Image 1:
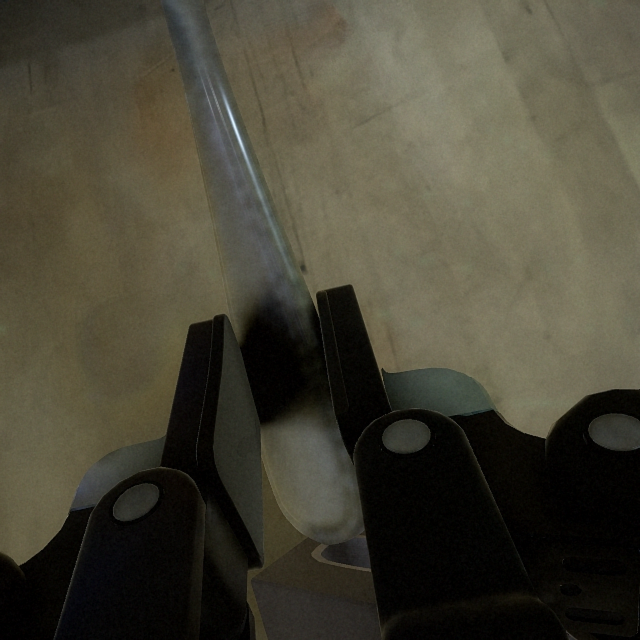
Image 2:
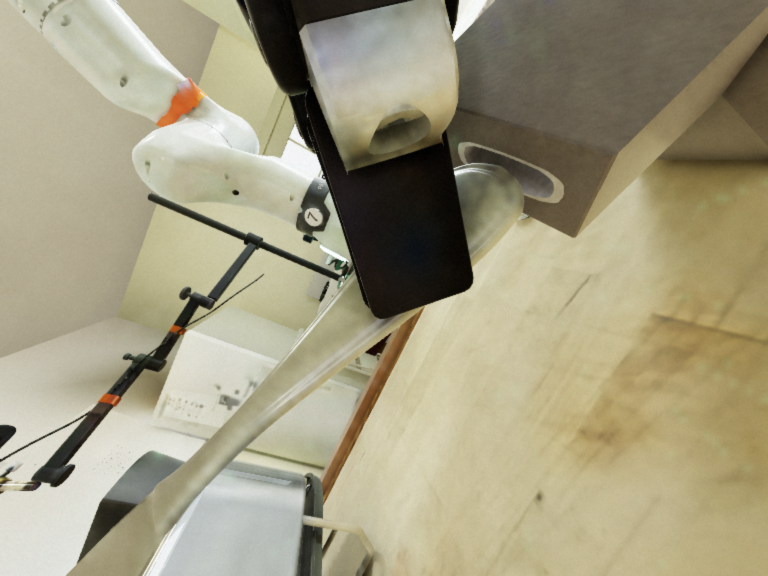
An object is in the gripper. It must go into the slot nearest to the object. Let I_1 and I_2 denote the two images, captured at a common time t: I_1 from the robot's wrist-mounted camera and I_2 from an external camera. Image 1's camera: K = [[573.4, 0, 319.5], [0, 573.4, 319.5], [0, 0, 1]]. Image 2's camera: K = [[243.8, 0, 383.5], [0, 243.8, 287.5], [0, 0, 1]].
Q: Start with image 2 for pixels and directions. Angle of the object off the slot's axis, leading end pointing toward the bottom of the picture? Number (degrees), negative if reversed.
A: -0.5

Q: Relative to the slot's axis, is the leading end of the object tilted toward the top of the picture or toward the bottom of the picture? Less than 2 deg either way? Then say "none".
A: none

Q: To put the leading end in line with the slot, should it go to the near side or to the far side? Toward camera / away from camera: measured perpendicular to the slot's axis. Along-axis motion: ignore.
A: Far side

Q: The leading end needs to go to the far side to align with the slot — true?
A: Yes

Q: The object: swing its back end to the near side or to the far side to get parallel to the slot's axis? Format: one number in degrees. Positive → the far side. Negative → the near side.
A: -0.3
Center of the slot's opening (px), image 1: (381, 553)
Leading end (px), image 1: (334, 540)
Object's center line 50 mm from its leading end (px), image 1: (255, 267)
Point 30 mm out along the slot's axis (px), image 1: (335, 395)
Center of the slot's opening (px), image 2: (503, 170)
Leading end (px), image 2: (500, 172)
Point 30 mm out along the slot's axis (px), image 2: (423, 250)
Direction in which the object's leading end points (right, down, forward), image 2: [0.70, -0.71, -0.03]
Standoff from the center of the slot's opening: 5.8 mm
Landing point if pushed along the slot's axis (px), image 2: (517, 154)
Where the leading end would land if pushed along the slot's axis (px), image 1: (343, 570)
